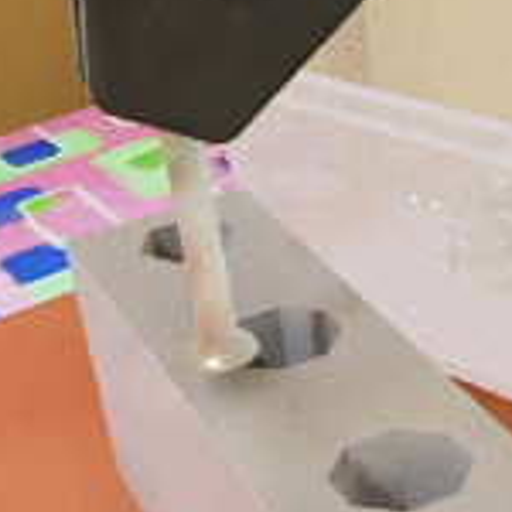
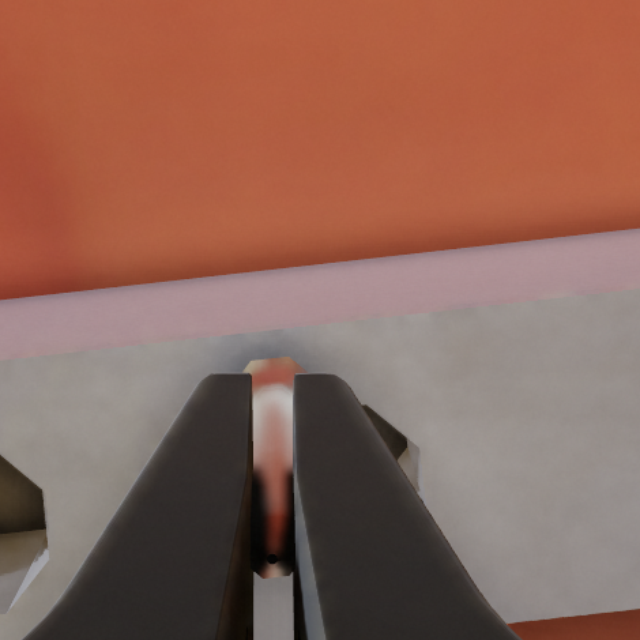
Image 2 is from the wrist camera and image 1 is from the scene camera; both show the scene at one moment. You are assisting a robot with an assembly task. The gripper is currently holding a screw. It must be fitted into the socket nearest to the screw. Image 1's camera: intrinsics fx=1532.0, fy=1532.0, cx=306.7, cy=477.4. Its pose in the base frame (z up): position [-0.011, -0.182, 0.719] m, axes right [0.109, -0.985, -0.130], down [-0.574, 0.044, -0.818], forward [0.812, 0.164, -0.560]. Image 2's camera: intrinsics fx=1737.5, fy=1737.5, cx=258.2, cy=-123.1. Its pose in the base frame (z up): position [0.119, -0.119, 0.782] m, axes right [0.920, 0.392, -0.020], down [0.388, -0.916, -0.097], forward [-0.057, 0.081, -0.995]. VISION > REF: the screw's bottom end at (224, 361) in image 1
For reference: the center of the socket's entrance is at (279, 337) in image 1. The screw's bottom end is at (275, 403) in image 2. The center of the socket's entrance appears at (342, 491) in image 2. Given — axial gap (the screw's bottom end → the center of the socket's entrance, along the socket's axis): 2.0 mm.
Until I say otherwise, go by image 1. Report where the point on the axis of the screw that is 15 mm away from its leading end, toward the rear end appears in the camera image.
(199, 234)
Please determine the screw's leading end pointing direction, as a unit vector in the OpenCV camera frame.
[0.14, 0.82, 0.56]
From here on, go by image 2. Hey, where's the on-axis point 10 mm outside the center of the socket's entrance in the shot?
(346, 525)
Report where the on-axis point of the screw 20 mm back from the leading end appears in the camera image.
(274, 460)
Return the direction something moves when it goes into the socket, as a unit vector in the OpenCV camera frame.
[0.02, 0.10, 1.00]
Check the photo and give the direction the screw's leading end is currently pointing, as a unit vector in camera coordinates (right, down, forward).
[0.01, 0.10, 0.99]
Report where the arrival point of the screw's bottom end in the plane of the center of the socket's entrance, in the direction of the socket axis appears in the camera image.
(275, 398)
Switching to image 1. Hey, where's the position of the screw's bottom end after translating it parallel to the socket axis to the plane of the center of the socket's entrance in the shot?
(227, 376)
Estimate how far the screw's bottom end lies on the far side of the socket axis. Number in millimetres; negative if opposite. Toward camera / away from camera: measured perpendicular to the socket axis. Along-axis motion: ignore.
-7
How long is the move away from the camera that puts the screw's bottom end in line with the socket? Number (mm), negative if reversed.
7
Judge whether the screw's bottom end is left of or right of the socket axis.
left
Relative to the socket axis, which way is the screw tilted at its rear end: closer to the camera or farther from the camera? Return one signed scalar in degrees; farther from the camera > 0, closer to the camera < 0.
0
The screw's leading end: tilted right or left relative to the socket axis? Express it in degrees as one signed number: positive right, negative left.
0
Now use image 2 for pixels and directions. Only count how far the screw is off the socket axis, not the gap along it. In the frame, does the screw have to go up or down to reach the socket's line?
It has to go down in the frame.
